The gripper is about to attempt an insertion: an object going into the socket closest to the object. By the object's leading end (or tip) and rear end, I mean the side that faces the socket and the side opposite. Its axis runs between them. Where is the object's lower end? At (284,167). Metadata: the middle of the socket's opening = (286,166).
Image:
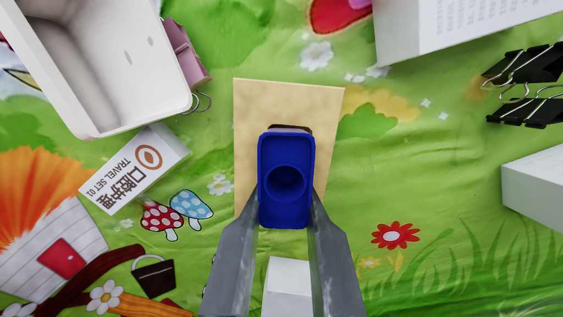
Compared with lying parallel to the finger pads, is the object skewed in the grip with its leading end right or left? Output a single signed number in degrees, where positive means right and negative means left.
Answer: 0
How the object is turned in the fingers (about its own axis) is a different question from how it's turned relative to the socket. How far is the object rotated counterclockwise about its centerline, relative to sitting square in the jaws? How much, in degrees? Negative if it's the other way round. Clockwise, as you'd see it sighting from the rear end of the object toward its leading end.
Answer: 1
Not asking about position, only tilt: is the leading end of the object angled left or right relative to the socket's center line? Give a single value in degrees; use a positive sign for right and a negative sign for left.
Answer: 0
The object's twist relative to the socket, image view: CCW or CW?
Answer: CCW
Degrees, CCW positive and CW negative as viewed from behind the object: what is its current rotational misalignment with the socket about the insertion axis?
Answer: 3°
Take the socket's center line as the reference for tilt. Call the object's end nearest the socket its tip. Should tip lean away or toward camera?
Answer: toward
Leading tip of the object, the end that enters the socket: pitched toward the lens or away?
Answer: Away
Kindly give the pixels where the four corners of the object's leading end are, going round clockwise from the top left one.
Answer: (265,127), (307,128), (302,202), (265,201)
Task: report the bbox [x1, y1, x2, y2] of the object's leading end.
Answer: [265, 127, 307, 202]
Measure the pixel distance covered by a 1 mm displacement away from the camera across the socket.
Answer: 1.5
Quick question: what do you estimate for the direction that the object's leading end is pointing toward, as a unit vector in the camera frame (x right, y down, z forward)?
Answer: [0.01, -0.28, 0.96]
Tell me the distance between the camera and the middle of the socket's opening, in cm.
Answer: 10.4 cm
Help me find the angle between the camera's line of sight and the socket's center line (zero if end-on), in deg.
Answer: 23°
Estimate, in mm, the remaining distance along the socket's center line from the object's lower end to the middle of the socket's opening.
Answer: 1.8 mm
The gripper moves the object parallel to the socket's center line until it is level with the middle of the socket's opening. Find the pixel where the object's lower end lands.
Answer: (284,165)
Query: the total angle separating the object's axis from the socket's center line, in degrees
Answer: 4°
